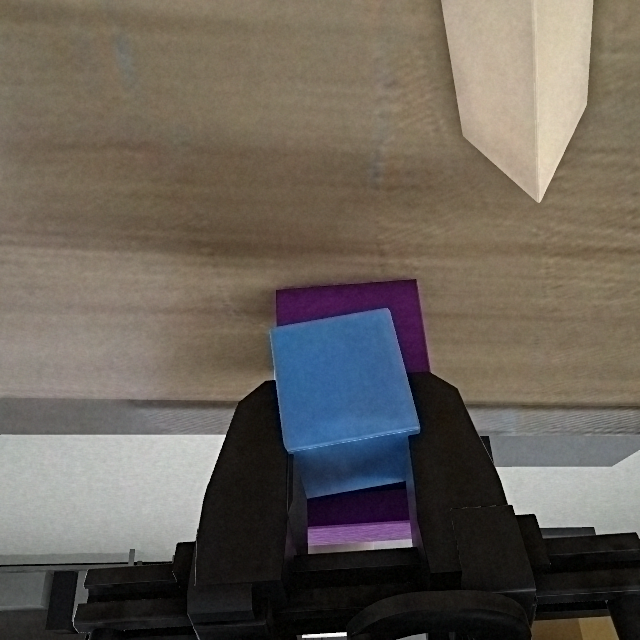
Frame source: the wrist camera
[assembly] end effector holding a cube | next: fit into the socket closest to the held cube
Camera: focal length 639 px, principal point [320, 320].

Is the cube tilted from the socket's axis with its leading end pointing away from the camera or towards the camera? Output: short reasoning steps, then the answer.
If it were straight, the cube would be seen about 20° from end-on
It's seen about 24° from end-on
Its rear end leans 24 - 20 = 4° away from the camera, so its leading end points towards the camera
Answer: Towards

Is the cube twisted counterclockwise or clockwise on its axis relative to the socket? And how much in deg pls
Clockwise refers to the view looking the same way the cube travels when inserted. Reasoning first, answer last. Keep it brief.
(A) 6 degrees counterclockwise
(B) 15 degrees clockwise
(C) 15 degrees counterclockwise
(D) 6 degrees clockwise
Across its leading end, its midline runs from [292, 441] to [402, 421]
Matched to the socket, that would run from [292, 435] to [403, 427]
So it's rolled about 6° counterclockwise
Answer: A

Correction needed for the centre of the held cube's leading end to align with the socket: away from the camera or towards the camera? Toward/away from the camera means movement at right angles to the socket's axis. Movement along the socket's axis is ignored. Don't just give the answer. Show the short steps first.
Leading end at [347, 431], socket at [358, 433]
Gap along the axis ≈ 11.6 mm
Pushed straight in, it lands at [348, 447]
Its miss has a component of 13.4 px towards the camera
Scale that way ≈ 3.68 px/mm
Offset = 13.4 / 3.68 = 3.6 mm
Answer: Away

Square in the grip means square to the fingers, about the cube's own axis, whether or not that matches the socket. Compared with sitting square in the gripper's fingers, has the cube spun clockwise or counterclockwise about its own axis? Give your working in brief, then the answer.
Across its leading end, its midline runs from [292, 441] to [402, 421]
Square in the fingers, that would run from [292, 435] to [403, 427]
So it's rolled about 6° counterclockwise
Answer: Counterclockwise

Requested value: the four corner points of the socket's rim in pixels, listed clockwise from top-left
[303, 383], [404, 376], [419, 488], [307, 495]

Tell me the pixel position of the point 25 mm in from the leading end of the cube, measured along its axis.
[341, 382]

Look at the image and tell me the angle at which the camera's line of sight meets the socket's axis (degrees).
20 degrees

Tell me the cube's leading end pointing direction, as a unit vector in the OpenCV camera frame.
[0.09, 0.56, 0.82]

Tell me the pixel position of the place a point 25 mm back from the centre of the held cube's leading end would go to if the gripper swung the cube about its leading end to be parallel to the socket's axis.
[344, 389]
